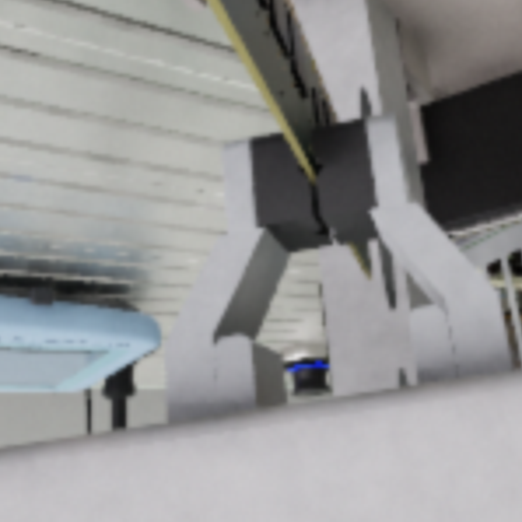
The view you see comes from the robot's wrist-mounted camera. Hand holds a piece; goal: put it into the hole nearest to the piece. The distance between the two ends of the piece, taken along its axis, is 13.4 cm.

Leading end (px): (363, 225)
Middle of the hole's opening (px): (386, 261)
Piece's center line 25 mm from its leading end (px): (349, 193)
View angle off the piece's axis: 19°
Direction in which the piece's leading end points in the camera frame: [0.15, 0.34, 0.93]
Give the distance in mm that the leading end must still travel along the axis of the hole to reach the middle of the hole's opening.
Hard to tell from this far: roughly 29 to 55 mm. A closer look would settle it.
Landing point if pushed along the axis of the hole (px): (425, 268)
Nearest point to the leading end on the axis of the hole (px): (319, 218)
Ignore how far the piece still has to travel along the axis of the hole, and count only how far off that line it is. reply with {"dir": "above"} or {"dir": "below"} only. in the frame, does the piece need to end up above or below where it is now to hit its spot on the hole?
{"dir": "above"}
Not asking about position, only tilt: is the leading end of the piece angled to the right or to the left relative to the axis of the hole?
Left
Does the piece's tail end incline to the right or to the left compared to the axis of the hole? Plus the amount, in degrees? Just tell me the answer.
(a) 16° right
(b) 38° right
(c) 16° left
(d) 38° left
a
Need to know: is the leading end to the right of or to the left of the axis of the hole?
Right
